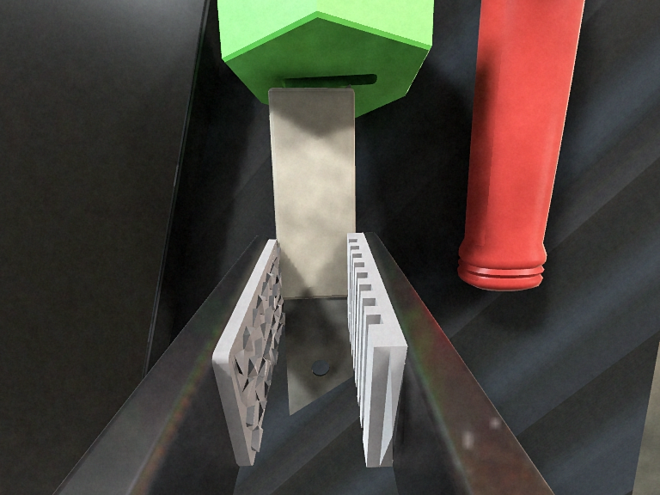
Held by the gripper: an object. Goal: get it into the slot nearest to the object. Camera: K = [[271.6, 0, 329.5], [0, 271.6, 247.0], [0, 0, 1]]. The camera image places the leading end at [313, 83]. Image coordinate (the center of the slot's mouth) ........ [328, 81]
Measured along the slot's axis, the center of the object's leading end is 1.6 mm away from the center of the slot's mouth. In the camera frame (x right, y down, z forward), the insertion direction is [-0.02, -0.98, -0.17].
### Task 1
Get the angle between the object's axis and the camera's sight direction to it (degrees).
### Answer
68.5
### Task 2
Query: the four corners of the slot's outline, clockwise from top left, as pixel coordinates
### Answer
[278, 78], [378, 73], [375, 84], [284, 88]
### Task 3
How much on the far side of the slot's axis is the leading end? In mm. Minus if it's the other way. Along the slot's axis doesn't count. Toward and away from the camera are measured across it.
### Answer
-3.2
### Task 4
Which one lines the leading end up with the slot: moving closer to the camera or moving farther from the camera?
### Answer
farther
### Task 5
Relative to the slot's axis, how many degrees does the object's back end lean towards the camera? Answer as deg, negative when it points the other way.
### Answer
0.2
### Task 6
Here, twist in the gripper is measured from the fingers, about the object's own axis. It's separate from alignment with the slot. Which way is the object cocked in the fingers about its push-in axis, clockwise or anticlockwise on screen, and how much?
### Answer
clockwise, 3.0°
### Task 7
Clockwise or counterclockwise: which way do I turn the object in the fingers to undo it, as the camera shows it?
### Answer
counterclockwise
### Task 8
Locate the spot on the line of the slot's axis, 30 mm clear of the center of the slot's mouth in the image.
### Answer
[331, 208]
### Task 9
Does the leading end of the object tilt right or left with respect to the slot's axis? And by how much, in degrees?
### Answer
1.3° right
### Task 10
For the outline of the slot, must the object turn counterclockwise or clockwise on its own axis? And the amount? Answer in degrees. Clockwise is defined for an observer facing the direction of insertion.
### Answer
8.1° counterclockwise
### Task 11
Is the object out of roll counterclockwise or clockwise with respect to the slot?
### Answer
clockwise
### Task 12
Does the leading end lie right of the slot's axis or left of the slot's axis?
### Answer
left
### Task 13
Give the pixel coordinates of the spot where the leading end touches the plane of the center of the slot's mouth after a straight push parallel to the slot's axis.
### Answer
[312, 75]
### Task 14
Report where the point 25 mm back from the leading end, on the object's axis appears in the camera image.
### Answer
[313, 194]
